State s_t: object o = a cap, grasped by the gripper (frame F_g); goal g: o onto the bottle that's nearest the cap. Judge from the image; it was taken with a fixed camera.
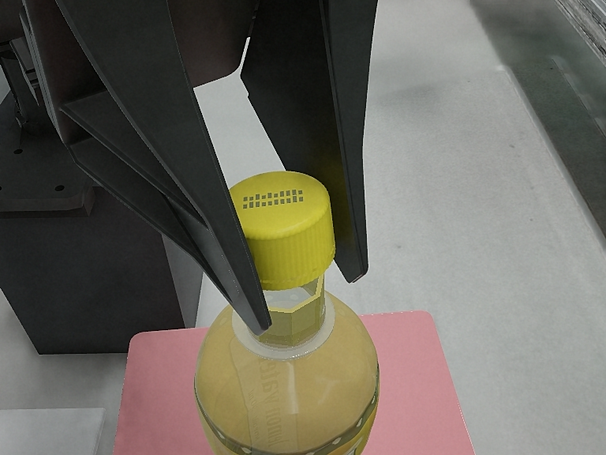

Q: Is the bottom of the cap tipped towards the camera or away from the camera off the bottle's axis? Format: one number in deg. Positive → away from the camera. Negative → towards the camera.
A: -6
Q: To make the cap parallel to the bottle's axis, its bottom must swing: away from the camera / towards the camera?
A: away
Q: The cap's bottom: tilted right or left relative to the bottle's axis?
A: right
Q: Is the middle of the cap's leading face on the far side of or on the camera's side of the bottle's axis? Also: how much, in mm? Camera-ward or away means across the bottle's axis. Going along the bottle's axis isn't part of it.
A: far side, 4.1 mm
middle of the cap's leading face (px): (281, 253)
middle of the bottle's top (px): (281, 278)
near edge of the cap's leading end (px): (283, 290)
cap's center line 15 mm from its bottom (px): (274, 212)
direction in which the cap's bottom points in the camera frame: [0.11, 0.79, 0.61]
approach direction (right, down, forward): [0.01, 0.72, 0.69]
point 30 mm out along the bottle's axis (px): (277, 202)
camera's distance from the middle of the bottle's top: 17.2 cm
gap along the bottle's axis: 6.5 mm
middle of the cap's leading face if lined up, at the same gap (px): (280, 263)
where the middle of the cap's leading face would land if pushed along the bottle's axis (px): (282, 268)
